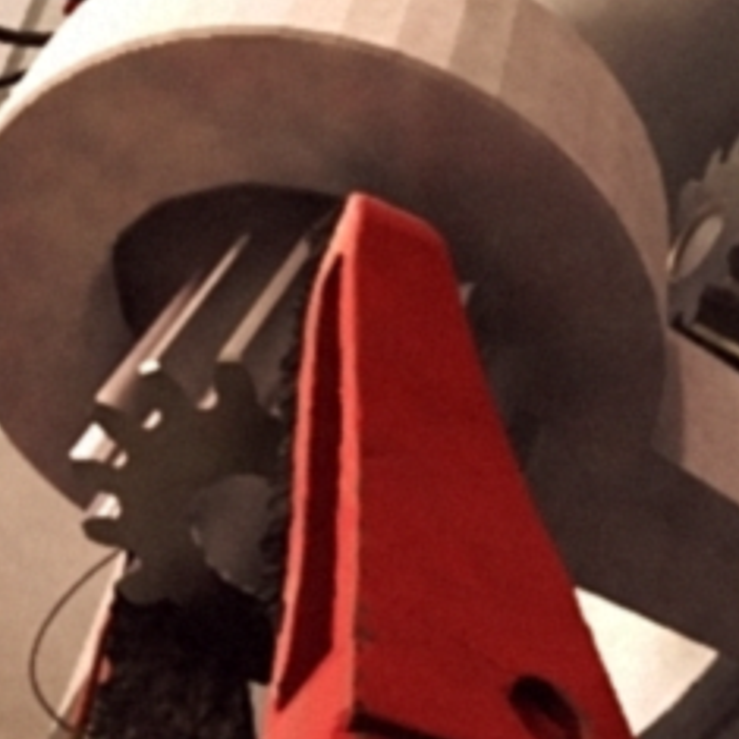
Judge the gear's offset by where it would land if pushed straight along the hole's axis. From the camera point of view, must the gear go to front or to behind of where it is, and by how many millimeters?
To behind, 2.2 mm
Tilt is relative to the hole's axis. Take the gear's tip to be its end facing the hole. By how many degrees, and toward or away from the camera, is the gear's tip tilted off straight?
2 degrees, away from the camera.
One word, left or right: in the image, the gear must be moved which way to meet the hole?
left
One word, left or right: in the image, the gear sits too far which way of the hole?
right
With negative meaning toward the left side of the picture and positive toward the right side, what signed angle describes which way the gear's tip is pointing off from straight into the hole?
+9°
